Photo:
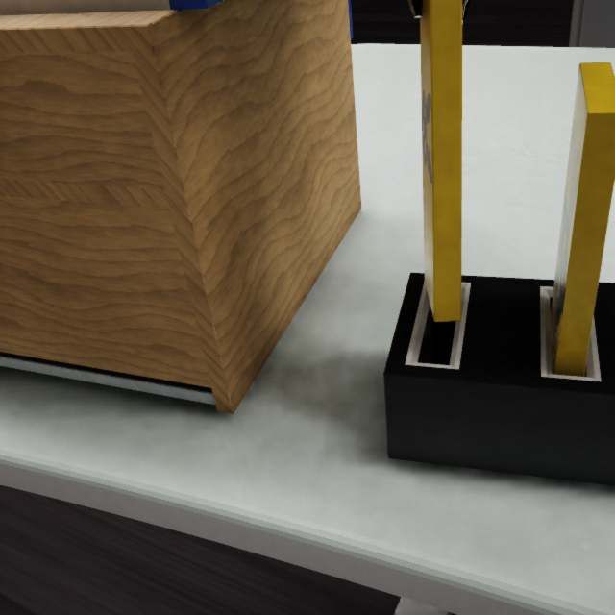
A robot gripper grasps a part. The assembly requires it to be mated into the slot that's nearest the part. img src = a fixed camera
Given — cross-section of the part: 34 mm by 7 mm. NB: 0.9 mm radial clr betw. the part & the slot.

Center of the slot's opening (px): (440, 320)
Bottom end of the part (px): (441, 298)
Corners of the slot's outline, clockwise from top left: (429, 283), (464, 285), (453, 364), (412, 361)
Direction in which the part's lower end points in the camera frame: [0.08, 0.93, 0.35]
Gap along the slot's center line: 6.1 mm
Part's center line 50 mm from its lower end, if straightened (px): (442, 126)
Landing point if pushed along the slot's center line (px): (441, 316)

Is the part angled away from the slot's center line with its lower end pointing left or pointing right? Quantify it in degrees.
Right, 0.7°

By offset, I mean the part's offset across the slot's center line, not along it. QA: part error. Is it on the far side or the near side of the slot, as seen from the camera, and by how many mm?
Far side, 2.0 mm

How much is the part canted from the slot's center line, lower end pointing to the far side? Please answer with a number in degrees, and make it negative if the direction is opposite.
-13.5

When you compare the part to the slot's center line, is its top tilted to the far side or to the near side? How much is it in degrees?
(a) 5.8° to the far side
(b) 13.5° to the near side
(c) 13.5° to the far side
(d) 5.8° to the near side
c

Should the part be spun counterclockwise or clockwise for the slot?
Clockwise

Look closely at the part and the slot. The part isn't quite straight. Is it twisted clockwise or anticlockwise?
anticlockwise
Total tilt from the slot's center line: 13.6°
